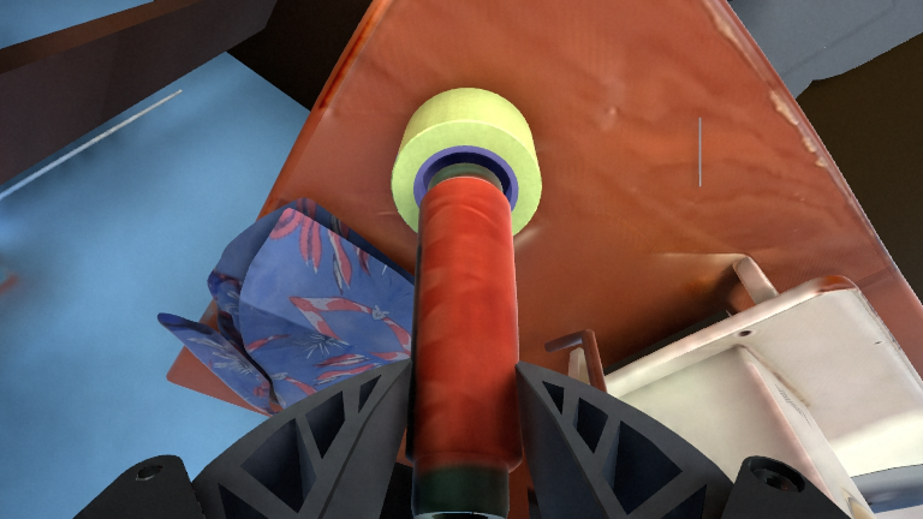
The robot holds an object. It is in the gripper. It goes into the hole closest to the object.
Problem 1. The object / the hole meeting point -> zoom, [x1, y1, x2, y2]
[220, 49, 690, 519]
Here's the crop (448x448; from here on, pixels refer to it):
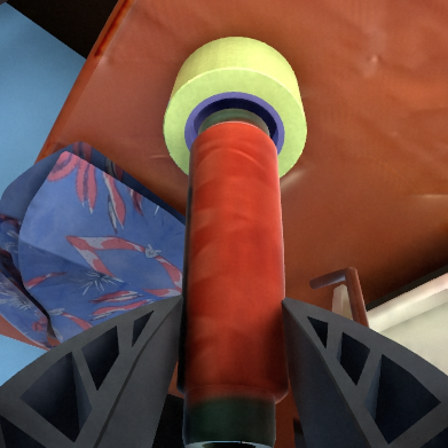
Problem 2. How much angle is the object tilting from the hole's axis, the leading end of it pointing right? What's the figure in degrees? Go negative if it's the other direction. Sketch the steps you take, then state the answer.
Leading end at x=233, y=138
50 mm back along its center line: x=231, y=229
If it were straight, that would be at x=229, y=217
The difference has a component of 2.4 px right
At about 2.86 px/mm, that's 2.4 / 2.86 = 0.8 mm
Its back end leans asin(0.8 / 50) = 1° that way, so its leading end points left
Answer: -1
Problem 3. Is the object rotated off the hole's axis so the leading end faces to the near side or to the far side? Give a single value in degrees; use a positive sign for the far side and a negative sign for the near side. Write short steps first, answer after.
If it were straight, the object would be seen about 33° from end-on
It's seen about 40° from end-on
Its back end leans 40 - 33 = 7° to the far side, so its leading end points to the near side
Answer: -7
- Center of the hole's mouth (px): x=234, y=137
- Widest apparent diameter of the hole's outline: 88 px
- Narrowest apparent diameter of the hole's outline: 73 px
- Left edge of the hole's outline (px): x=190, y=135
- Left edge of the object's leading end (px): x=197, y=136
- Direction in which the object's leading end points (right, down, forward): [0.02, -0.76, 0.65]
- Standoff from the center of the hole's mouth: 4.0 mm
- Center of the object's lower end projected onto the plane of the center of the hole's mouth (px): x=233, y=133
